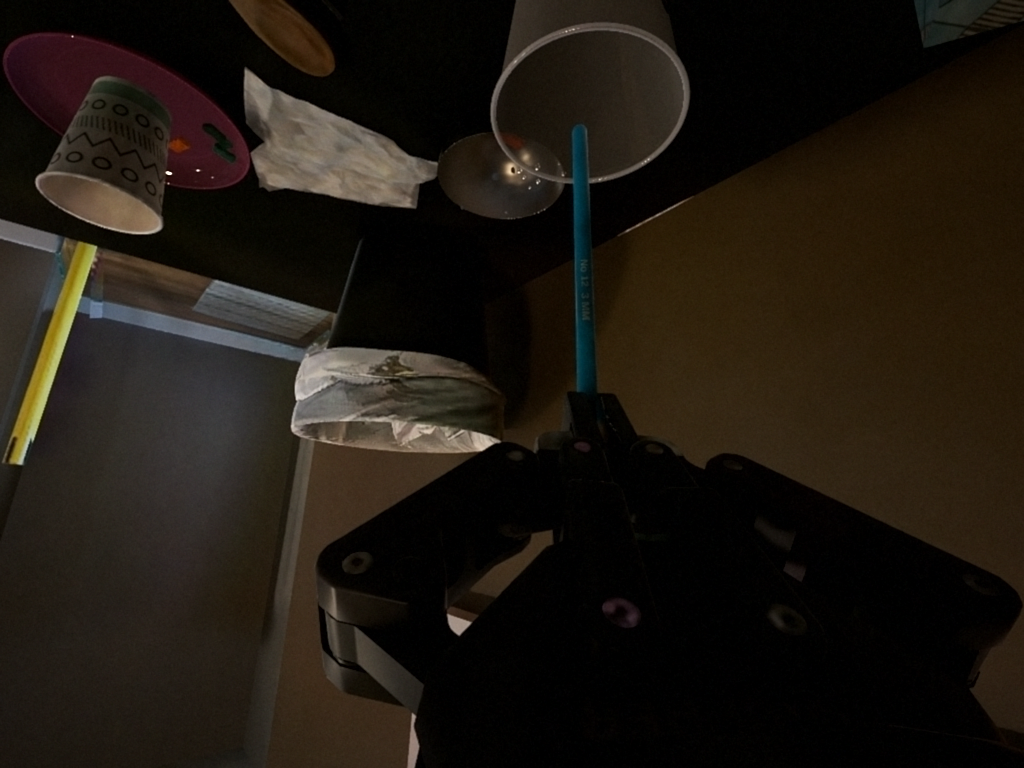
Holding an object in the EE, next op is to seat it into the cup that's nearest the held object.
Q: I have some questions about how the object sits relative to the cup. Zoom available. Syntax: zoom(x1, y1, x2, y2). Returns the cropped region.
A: zoom(420, 0, 740, 320)
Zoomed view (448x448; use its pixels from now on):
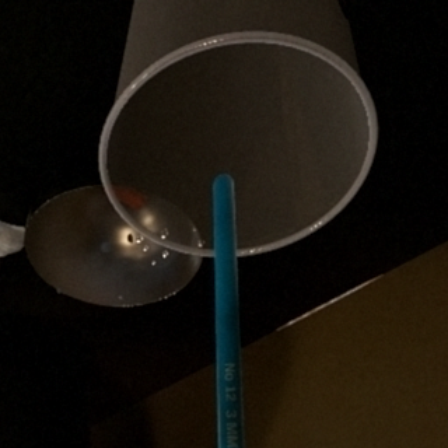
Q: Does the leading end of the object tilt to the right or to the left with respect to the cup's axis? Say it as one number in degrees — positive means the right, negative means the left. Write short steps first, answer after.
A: Leading end at [223, 182]
50 mm back along its center line: [226, 281]
If it were straight, that would be at [222, 303]
The difference has a component of 3.9 px to the right
At about 3.03 px/mm, that's 3.9 / 3.03 = 1.3 mm
Its tail end leans asin(1.3 / 50) = 1° that way, so its leading end points to the left
Answer: -1
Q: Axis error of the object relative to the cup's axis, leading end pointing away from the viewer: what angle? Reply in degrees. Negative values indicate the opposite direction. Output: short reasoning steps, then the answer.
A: If it were straight, the object would be seen about 47° from end-on
It's seen about 35° from end-on
Its tail end leans 47 - 35 = 12° toward the viewer, so its leading end points away from the viewer
Answer: 12
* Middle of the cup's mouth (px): [234, 168]
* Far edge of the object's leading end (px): [223, 191]
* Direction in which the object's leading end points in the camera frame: [0.05, -0.89, 0.46]
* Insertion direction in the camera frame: [0.04, -0.96, 0.26]
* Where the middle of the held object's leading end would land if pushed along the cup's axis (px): [223, 169]
